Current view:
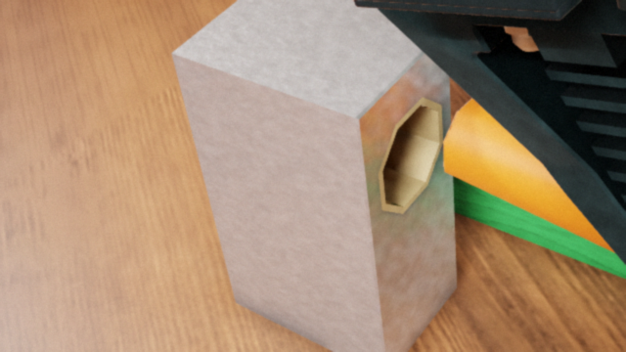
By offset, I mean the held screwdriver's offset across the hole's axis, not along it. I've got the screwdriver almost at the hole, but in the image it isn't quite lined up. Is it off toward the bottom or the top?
top
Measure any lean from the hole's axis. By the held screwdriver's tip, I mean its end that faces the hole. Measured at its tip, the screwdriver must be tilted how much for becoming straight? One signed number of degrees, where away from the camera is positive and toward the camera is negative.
-3°
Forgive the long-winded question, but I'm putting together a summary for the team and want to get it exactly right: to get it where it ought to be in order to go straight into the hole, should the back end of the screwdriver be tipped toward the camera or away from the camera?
Away
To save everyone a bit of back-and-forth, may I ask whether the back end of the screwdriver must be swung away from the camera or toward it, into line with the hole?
Away
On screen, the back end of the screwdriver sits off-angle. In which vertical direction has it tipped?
Down
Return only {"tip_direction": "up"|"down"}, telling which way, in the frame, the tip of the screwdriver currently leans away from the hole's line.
{"tip_direction": "up"}
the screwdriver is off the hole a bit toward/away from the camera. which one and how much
away, 4.7 mm
